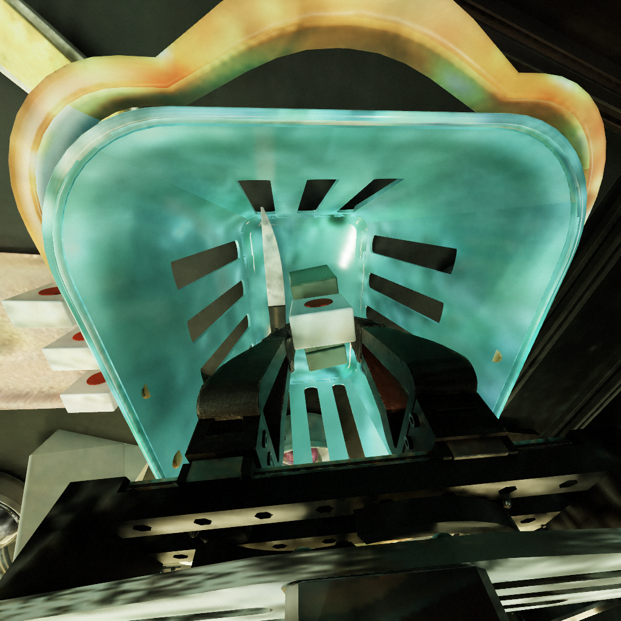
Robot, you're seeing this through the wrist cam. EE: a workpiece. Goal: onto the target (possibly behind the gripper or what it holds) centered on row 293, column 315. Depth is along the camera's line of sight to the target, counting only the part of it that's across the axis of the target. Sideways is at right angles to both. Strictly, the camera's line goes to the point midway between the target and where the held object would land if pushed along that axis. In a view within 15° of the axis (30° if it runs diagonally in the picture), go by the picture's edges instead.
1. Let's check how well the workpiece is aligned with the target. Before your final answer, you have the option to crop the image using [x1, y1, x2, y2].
[240, 240, 370, 370]
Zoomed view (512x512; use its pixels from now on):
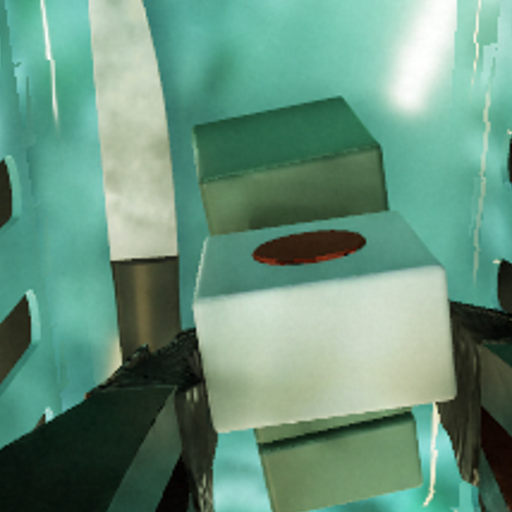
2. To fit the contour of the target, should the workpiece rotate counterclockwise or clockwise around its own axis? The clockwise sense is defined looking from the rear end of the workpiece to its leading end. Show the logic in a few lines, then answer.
Across its leading end, its midline runs from [212, 290] to [405, 262]
Matched to the target, that would run from [213, 294] to [405, 258]
So it's rolled about 3° clockwise
Final answer: counterclockwise
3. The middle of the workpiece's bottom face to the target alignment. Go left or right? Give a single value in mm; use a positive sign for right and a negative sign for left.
2.8
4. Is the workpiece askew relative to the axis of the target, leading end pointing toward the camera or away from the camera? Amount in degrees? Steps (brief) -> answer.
If it were straight, the workpiece would be seen about 27° from end-on
It's seen about 16° from end-on
Its rear end leans 27 - 16 = 11° toward the camera, so its leading end points away from the camera
Final answer: 11 degrees away
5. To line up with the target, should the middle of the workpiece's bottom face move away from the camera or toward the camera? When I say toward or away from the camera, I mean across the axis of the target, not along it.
toward
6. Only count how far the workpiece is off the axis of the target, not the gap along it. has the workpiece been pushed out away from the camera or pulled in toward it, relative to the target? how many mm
pushed out away from the camera, 6.0 mm
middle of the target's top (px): [298, 209]
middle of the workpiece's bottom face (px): [308, 276]
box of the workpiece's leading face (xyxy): [203, 207, 411, 342]
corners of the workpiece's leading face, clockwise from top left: [203, 236], [399, 207], [411, 315], [221, 342]
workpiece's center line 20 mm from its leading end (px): [317, 310]
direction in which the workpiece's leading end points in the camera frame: [-0.03, -0.27, 0.96]
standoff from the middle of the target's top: 16.6 mm
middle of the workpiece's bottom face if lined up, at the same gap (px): [312, 242]
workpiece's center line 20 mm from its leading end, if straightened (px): [328, 328]
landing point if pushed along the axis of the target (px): [295, 241]
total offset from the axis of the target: 6.6 mm
